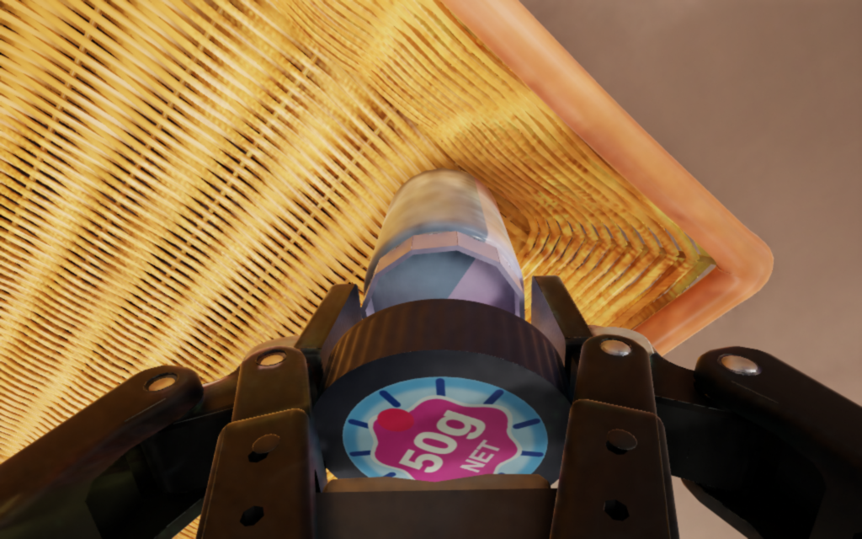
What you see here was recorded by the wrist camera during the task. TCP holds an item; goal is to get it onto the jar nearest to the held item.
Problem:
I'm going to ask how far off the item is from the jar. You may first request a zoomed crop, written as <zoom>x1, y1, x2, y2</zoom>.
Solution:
<zoom>250, 169, 620, 539</zoom>
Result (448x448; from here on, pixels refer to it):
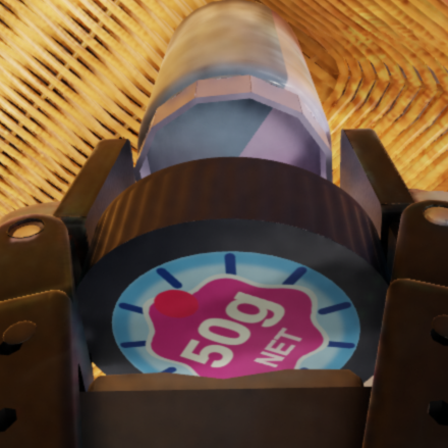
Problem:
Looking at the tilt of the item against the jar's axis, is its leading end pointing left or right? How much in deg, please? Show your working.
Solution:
Leading end at x=235, y=268
10 mm back along its center line: x=234, y=316
If it were straight, that would be at x=234, y=311
The difference has a component of 0.8 px left
At about 6.09 px/mm, that's 0.8 / 6.09 = 0.1 mm
Its rear end leans asin(0.1 / 10) = 1° that way, so its leading end points right
So: right, 1 deg
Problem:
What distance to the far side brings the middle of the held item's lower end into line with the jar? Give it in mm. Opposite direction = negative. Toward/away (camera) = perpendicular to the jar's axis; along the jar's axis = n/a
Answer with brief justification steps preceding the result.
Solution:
Leading end at x=235, y=268, jar at x=234, y=184
Gap along the axis ≈ 26.9 mm
Pushed straight on, it lands at x=235, y=184
Its miss has a component of 0.5 px to the far side
Scale that way ≈ 3.69 px/mm
Offset = 0.5 / 3.69 = 0.1 mm
So: -0.1
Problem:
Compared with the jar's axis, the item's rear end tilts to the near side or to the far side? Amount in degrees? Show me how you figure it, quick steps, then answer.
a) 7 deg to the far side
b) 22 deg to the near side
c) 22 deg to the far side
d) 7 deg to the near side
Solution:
Leading end at x=235, y=268
10 mm back along its center line: x=234, y=316
If it were straight, that would be at x=234, y=311
The difference has a component of 5.8 px to the far side
At about 4.42 px/mm, that's 5.8 / 4.42 = 1.3 mm
Its rear end leans asin(1.3 / 10) = 7° that way, so its leading end points to the near side
So: a
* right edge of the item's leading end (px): x=379, y=271
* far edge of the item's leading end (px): x=234, y=350
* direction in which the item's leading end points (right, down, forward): [0.04, -0.56, 0.82]
